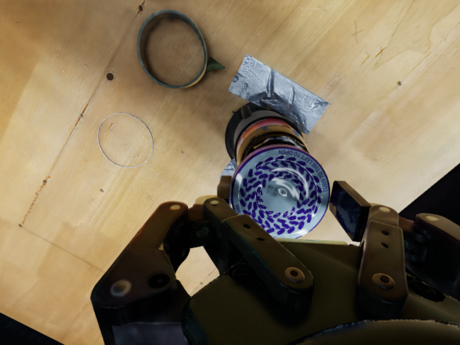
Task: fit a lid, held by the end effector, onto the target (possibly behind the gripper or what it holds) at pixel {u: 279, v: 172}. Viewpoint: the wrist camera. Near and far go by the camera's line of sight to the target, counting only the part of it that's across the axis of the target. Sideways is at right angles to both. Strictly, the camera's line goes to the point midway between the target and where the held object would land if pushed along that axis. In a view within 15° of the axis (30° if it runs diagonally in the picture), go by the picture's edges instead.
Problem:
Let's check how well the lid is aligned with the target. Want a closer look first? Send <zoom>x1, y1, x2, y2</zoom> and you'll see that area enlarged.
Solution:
<zoom>190, 130, 340, 280</zoom>
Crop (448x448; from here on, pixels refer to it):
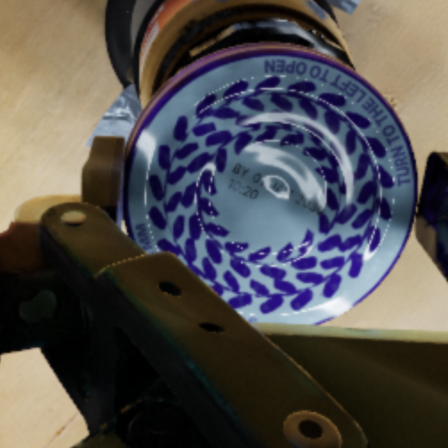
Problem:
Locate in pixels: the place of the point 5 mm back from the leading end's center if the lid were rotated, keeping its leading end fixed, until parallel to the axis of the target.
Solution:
(266, 196)
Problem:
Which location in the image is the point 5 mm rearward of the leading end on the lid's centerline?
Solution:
(266, 193)
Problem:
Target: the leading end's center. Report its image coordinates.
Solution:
(262, 187)
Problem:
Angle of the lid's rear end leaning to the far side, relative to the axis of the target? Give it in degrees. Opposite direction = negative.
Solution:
-8.4
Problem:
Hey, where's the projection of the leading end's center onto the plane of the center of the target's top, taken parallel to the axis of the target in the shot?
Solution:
(239, 124)
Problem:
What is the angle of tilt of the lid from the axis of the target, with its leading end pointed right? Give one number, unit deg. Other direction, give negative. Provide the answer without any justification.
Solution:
-4.4
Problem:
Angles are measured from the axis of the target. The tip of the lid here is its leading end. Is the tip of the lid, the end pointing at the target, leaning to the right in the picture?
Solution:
No
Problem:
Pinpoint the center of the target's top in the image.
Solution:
(265, 128)
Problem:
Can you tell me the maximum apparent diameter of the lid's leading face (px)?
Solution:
290 px
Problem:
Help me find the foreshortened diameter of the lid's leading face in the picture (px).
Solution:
276 px
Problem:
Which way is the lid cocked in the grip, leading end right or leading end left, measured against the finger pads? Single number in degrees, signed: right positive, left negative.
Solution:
-0.1
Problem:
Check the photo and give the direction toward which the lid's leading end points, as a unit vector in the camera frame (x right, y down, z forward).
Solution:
[0.02, -0.18, 0.98]
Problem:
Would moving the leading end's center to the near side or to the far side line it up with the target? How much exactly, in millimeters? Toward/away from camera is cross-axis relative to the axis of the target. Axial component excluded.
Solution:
far side, 4 mm
